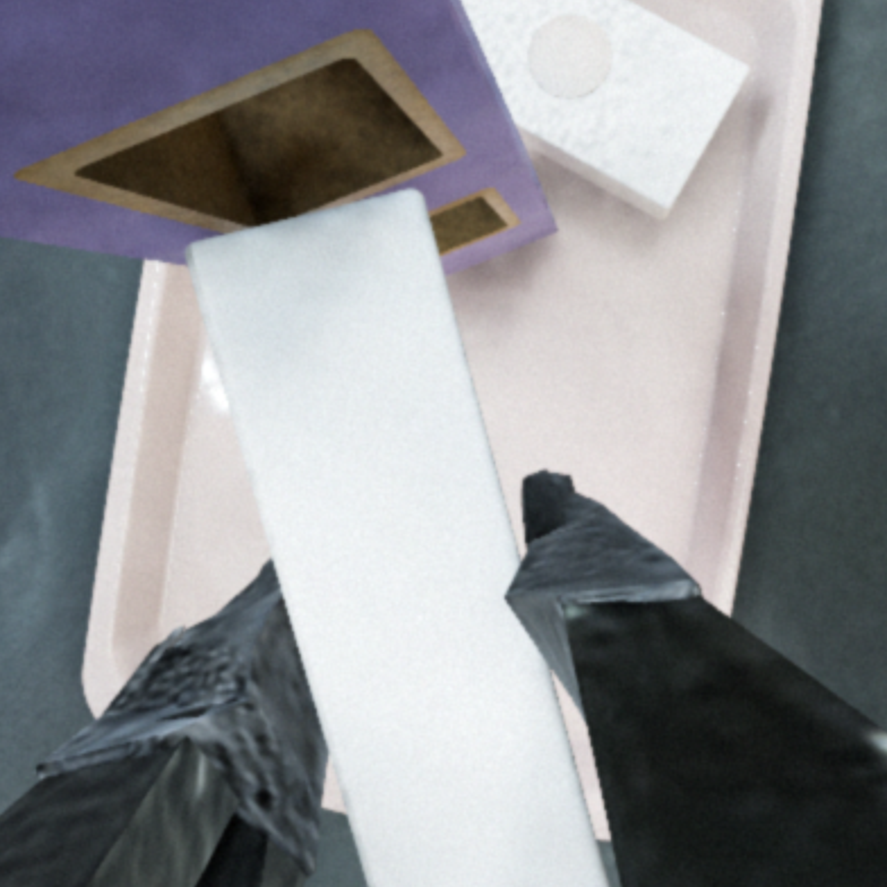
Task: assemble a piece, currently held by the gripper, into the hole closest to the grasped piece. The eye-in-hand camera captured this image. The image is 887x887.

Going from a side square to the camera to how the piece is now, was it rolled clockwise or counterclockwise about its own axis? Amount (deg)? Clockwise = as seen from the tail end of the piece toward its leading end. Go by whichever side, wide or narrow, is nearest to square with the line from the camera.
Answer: 5° counterclockwise

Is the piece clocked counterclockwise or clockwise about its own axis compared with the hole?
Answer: Clockwise

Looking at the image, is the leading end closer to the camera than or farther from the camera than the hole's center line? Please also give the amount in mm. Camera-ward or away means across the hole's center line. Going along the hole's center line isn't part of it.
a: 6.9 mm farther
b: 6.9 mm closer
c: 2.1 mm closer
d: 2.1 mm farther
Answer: a

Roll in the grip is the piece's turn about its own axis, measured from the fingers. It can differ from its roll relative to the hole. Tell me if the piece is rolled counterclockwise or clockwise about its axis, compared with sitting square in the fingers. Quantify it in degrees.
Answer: 9° clockwise

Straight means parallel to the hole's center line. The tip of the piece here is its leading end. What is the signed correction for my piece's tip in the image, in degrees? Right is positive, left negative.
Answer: -5°

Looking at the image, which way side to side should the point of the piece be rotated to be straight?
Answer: Left

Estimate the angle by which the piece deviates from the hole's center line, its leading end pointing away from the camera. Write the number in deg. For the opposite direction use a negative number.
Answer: -8

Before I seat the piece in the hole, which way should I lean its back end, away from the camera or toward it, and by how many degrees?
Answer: Toward the camera, by 8 degrees.
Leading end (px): [324, 226]
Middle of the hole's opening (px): [296, 162]
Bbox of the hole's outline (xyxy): [67, 54, 444, 230]
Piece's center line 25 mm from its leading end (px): [385, 446]
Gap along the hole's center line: 5.5 mm
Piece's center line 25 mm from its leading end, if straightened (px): [407, 442]
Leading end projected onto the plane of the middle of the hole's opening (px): [306, 179]
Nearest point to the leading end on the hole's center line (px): [315, 212]
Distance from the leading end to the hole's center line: 6.9 mm
